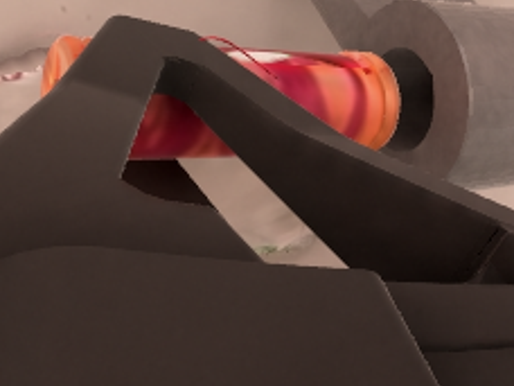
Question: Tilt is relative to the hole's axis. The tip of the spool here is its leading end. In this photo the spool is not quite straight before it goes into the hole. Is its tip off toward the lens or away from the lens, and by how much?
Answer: Away from the lens, 5°

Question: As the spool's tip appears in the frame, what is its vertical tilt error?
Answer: Tip tilted down

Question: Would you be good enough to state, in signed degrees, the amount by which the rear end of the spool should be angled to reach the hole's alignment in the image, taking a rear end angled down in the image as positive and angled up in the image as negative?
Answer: +2°

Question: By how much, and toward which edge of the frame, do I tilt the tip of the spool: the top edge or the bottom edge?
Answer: 2° toward the top edge
